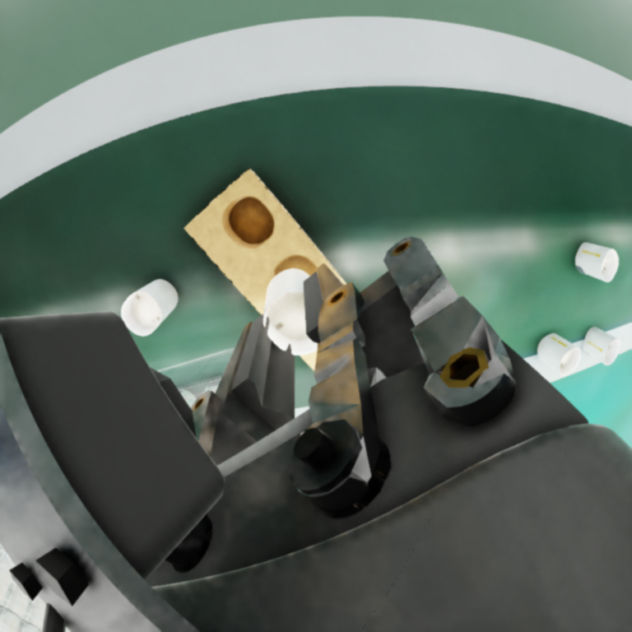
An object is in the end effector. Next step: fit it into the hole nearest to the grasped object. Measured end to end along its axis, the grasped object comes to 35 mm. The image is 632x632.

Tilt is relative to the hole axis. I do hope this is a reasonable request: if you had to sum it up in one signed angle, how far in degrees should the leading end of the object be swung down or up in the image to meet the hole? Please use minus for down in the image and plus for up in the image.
-5°
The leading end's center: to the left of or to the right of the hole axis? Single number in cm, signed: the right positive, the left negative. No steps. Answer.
-0.2
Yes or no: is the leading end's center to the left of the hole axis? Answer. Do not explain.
Yes
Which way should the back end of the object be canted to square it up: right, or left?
It should be canted left.
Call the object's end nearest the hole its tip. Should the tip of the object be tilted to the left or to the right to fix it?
The tip should be tilted to the right.
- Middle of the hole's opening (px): (298, 280)
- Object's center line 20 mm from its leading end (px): (297, 311)
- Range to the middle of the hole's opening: 19.7 cm
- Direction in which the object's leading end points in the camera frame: [-0.11, -0.41, 0.90]
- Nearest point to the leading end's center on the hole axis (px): (299, 294)
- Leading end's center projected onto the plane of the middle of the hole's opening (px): (294, 281)
